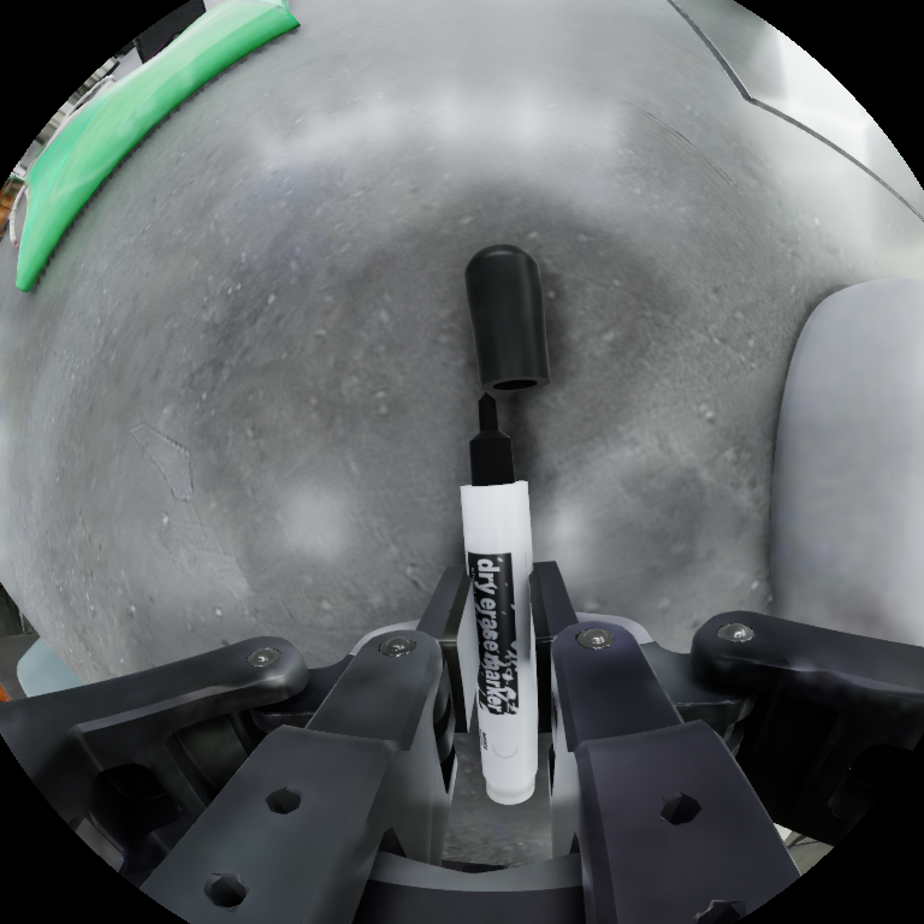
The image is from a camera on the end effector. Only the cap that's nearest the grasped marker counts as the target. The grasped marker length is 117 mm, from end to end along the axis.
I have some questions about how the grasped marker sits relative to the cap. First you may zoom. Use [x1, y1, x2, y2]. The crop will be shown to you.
[410, 360, 580, 530]
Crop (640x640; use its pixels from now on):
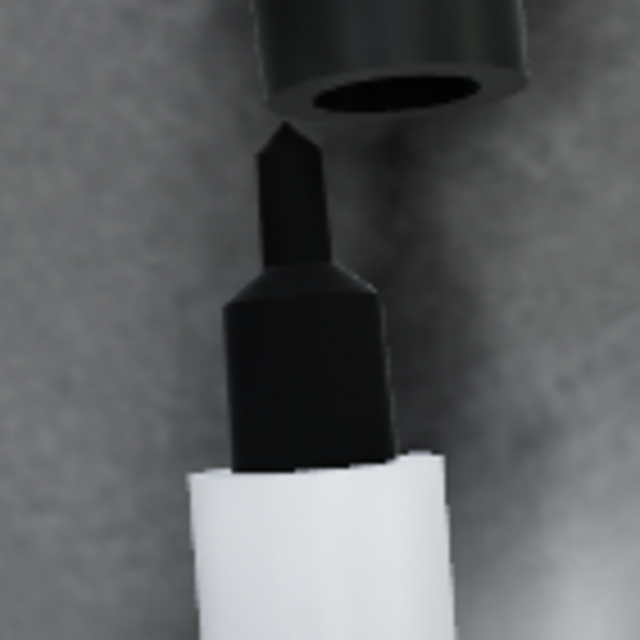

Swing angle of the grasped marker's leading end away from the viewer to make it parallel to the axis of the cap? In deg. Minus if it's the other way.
0.0

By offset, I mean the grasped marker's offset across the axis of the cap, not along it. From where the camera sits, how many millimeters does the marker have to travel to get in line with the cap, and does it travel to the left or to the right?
6.9 mm, to the right

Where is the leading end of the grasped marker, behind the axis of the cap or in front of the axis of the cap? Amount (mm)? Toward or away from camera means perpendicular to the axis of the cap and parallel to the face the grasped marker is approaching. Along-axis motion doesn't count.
In front, 1.8 mm
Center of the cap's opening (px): (396, 94)
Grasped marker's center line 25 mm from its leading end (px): (320, 532)
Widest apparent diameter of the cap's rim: 171 px
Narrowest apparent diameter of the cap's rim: 35 px
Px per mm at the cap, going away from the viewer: 3.3
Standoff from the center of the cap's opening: 1.4 mm
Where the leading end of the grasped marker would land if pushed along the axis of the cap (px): (283, 98)
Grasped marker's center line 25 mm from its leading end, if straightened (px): (320, 532)
